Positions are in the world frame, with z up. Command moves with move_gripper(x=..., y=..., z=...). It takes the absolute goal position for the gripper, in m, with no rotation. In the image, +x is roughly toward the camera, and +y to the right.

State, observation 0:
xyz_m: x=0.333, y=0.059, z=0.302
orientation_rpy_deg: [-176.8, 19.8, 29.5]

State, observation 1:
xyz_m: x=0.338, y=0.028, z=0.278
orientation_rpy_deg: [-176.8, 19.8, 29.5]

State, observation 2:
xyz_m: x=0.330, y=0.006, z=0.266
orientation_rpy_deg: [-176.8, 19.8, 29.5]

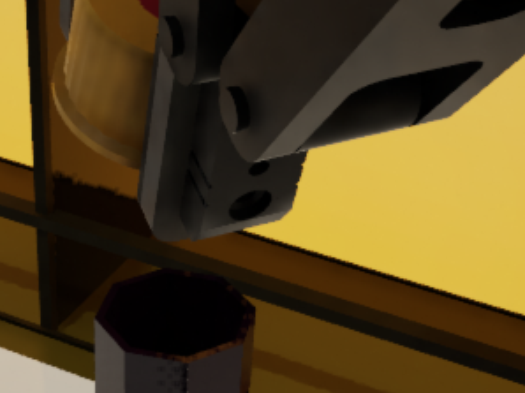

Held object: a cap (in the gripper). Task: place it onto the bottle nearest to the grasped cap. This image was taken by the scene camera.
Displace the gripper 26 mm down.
move_gripper(x=0.330, y=0.006, z=0.240)
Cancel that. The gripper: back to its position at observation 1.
move_gripper(x=0.338, y=0.028, z=0.278)
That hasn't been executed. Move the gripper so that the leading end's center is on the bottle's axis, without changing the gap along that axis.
move_gripper(x=0.341, y=0.011, z=0.266)
